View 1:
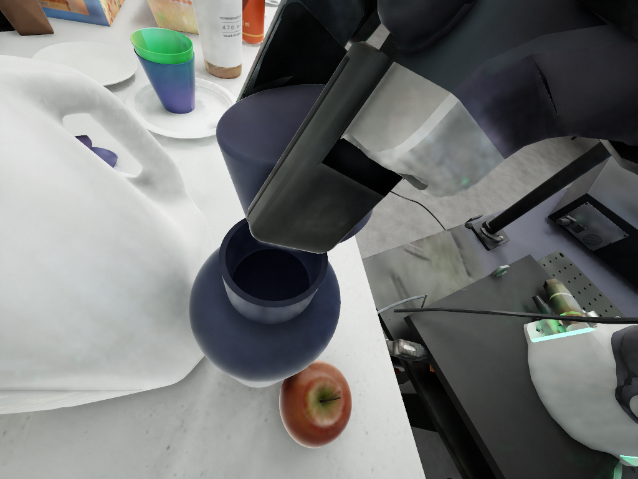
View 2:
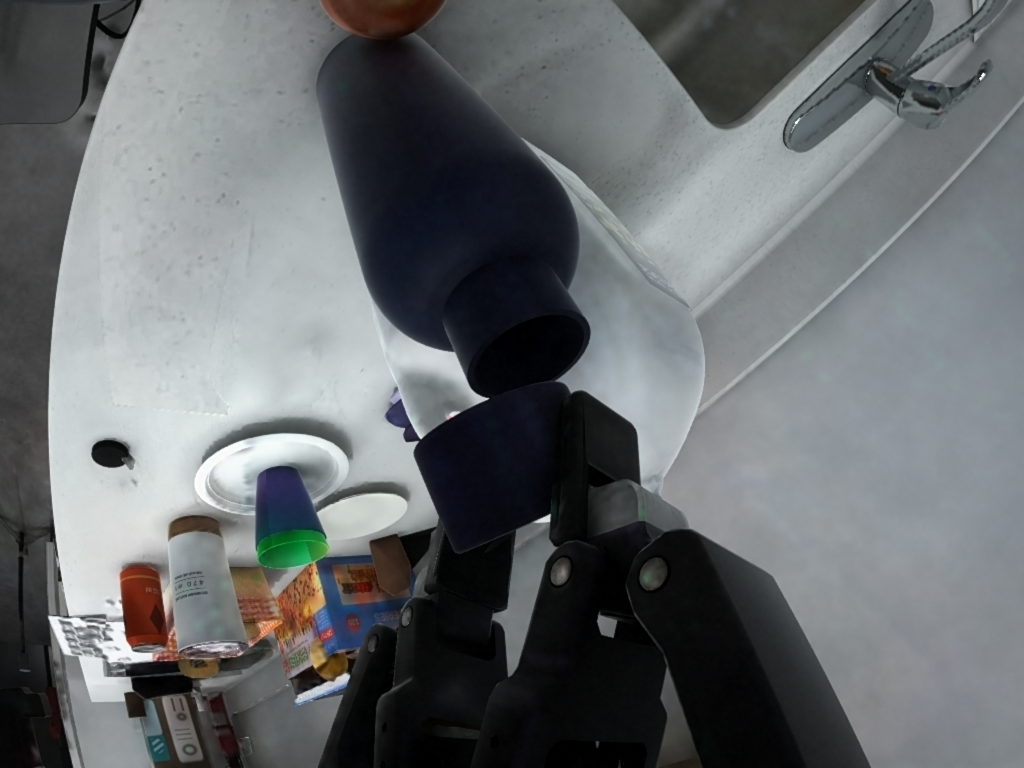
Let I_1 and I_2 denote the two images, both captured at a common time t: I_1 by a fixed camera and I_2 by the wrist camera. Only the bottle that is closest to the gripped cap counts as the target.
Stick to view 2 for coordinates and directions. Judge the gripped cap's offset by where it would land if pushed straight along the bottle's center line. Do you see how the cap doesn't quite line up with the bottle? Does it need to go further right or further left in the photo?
It needs to go further right.
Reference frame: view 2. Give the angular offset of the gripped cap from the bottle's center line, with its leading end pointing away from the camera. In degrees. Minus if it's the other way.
-15
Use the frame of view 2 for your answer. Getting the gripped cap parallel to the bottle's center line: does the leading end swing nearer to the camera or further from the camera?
further
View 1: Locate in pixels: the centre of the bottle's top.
(276, 254)
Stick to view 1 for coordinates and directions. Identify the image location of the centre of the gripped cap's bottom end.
(309, 199)
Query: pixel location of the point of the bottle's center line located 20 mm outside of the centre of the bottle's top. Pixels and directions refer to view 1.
(280, 219)
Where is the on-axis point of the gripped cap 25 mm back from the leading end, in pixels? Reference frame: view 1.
(303, 125)
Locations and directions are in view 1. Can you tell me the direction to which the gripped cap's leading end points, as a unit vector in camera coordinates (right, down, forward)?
[0.03, 0.62, 0.78]
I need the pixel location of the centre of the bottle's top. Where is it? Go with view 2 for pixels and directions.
(530, 357)
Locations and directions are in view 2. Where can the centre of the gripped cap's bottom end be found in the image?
(490, 420)
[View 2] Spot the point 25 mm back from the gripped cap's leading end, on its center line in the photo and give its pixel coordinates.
(531, 511)
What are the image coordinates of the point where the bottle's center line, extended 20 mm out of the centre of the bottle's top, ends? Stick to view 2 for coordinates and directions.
(562, 417)
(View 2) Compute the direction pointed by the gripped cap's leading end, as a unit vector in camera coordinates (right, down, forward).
[-0.41, -0.87, 0.27]
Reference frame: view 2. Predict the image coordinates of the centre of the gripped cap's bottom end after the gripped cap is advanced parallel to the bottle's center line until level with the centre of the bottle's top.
(472, 380)
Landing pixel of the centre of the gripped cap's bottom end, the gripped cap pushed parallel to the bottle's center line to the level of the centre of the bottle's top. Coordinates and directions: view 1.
(302, 222)
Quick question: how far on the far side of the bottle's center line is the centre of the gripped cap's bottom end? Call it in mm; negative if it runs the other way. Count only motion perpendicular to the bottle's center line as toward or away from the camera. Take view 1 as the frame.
15.4
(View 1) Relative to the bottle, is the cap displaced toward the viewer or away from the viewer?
Away from the viewer
